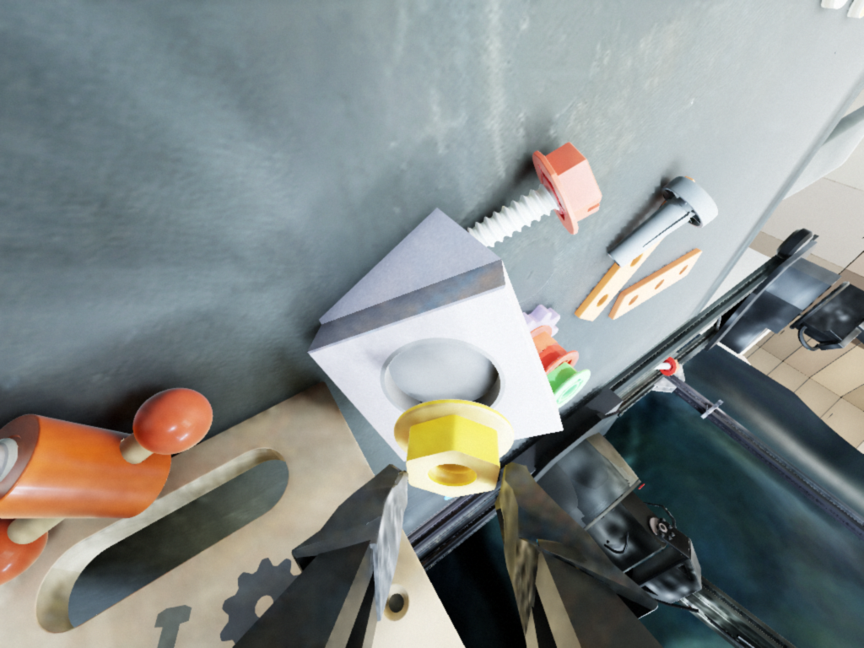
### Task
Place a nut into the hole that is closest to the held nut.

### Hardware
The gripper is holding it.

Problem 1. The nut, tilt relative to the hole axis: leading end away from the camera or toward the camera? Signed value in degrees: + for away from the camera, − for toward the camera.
-4.1

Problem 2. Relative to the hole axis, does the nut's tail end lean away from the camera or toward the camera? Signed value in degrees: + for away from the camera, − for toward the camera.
4.1

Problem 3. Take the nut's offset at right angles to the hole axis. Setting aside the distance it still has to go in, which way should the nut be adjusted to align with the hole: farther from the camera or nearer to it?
Farther

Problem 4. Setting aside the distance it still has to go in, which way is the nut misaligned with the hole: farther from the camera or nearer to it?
Nearer

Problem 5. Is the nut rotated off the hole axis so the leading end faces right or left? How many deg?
Left, 0.6°

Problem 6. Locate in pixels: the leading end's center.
(453, 433)

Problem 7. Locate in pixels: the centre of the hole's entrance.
(441, 385)

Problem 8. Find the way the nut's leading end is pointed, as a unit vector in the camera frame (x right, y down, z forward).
[0.07, -0.67, 0.74]

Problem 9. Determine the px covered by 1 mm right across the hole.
2.9

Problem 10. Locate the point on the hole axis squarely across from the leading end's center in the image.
(437, 440)

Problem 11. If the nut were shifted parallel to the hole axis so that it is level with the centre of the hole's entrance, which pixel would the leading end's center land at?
(455, 377)
